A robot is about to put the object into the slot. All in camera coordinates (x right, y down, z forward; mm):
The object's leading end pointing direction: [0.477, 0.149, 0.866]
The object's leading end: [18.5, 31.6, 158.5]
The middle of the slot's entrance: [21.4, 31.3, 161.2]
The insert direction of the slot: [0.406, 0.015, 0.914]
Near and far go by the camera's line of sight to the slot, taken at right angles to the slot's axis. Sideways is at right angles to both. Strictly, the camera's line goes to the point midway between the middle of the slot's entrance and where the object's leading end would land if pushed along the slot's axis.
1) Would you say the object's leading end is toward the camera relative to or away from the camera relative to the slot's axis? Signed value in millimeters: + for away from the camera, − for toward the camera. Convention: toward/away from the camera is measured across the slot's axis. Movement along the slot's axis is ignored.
1.5

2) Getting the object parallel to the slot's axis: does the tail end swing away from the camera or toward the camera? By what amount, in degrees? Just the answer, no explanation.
0 deg

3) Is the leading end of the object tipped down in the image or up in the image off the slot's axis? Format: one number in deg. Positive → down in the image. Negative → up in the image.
9
